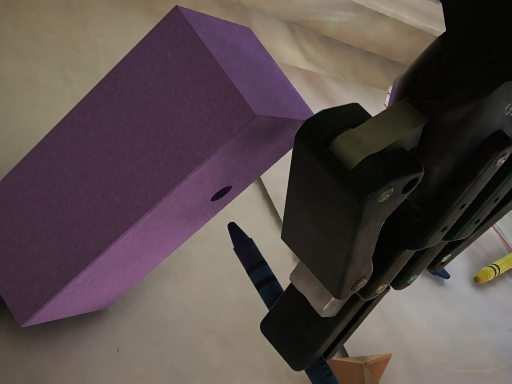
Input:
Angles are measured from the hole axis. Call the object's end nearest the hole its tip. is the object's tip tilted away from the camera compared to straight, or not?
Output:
yes

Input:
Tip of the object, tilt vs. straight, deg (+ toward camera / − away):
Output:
-3.5°

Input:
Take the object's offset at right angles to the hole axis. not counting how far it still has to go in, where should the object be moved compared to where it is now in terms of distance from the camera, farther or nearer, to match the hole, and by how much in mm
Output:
nearer, 8.4 mm

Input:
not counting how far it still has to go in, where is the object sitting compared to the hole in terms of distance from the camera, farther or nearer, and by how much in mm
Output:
farther, 8.4 mm

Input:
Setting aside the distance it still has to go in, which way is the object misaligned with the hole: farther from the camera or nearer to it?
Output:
Farther

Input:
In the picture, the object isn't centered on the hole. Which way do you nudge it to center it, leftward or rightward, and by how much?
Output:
Rightward, 3.3 mm

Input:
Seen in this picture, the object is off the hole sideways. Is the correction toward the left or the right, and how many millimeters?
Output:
Toward the right, 3.3 mm

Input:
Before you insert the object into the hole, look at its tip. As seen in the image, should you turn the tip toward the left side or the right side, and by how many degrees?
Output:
The left side, 3.8 degrees

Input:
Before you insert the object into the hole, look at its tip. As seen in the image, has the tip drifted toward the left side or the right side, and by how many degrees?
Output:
The right side, 3.8 degrees
